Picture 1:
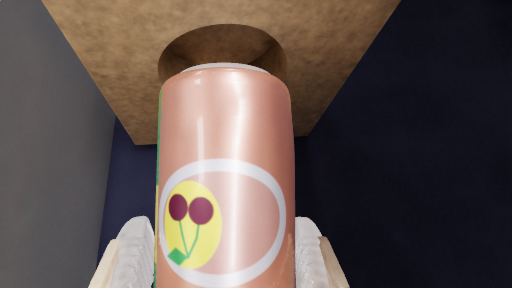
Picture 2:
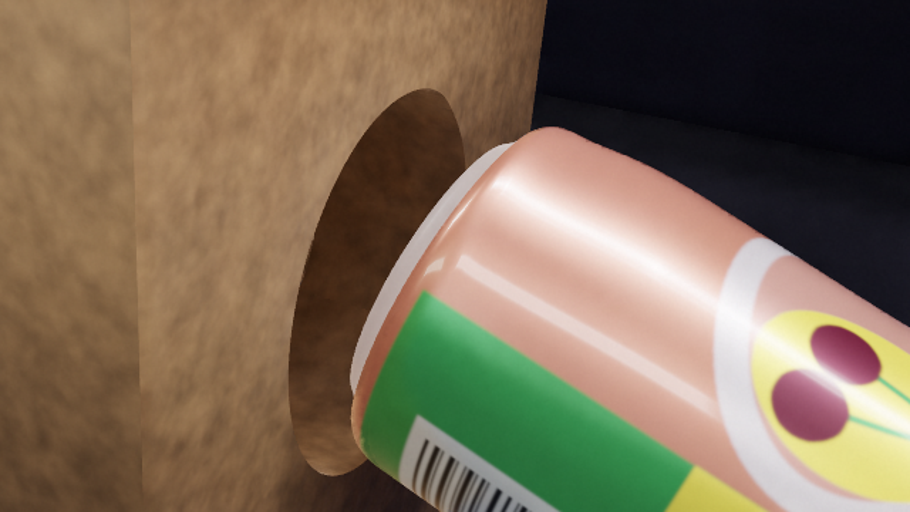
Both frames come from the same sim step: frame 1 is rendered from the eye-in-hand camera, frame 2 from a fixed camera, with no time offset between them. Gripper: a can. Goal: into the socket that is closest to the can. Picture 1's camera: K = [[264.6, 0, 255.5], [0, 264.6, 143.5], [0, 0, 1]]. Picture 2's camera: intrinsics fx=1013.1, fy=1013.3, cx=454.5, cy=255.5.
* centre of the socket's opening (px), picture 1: (225, 75)
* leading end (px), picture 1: (227, 83)
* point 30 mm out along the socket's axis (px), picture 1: (229, 123)
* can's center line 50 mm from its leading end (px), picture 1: (227, 179)
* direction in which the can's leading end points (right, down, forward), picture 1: [-0.01, -0.99, 0.13]
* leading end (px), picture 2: (438, 270)
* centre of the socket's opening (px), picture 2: (391, 283)
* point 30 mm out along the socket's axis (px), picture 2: (549, 325)
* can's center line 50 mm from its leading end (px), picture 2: (688, 430)
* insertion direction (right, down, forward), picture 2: [-0.92, -0.23, 0.32]
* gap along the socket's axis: 0.87 cm
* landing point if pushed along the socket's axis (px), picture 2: (393, 258)
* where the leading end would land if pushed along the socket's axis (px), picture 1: (225, 70)
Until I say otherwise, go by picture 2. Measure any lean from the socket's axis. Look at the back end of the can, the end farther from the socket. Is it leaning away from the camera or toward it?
Away
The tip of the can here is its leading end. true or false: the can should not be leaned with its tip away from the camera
false
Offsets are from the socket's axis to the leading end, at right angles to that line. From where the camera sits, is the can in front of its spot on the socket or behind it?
in front
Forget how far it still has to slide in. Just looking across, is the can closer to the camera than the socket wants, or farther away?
closer
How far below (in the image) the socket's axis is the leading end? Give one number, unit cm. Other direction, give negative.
-0.43
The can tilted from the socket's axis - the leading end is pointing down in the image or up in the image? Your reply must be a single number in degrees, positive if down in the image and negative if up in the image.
-18
